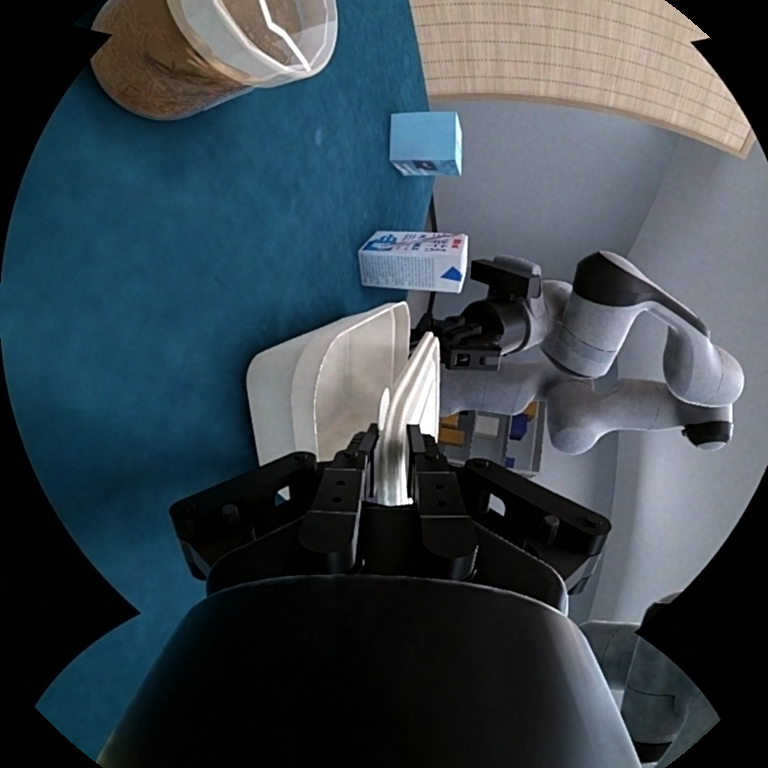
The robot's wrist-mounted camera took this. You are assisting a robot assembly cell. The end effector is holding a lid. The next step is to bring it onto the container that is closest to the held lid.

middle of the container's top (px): (377, 401)
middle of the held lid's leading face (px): (414, 436)
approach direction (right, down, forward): [-0.95, -0.14, 0.27]
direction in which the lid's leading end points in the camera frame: [-0.96, -0.06, 0.26]
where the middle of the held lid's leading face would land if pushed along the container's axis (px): (375, 429)

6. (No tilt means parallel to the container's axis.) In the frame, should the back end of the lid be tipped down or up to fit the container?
down

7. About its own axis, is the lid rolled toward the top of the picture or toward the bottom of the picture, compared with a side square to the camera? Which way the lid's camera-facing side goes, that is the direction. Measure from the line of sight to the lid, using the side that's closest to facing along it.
down

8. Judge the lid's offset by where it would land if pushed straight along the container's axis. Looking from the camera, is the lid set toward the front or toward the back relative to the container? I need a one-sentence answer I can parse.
It is set toward the back.
